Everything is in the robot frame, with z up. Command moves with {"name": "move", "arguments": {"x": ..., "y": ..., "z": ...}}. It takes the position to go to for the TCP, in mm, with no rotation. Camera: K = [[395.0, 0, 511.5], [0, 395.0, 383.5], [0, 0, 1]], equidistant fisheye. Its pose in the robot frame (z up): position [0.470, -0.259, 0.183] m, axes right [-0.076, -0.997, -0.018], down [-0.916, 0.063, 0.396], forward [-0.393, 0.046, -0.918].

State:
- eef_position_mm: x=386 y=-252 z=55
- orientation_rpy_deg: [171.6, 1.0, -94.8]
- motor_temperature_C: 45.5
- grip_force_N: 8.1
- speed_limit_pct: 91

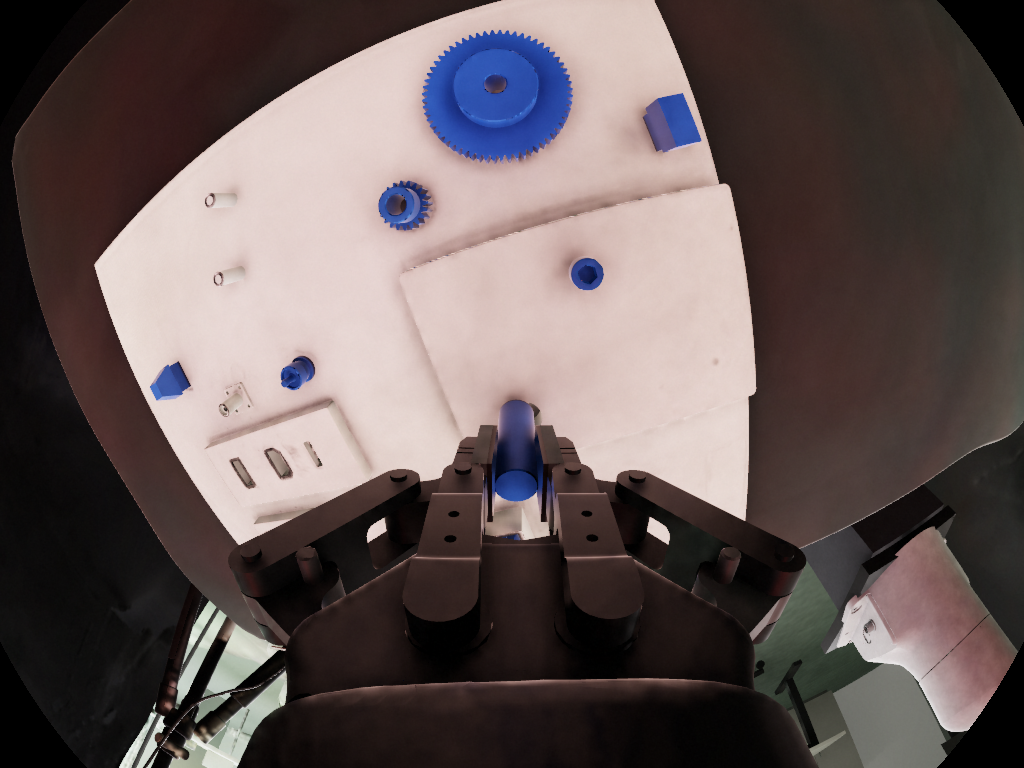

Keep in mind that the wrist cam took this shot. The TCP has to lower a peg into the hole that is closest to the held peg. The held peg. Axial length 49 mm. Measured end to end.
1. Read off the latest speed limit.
91%

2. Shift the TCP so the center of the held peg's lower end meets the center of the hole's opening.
{"name": "move", "arguments": {"x": 382, "y": -255, "z": 53}}

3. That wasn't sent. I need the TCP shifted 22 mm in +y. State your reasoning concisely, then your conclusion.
Now at x=386 y=-252 z=55
Move by x=0 y=22 z=0
x: 386 + 0 = 386
y: -252 + 22 = -230
z: 55 + 0 = 55
So: {"name": "move", "arguments": {"x": 386, "y": -230, "z": 55}}
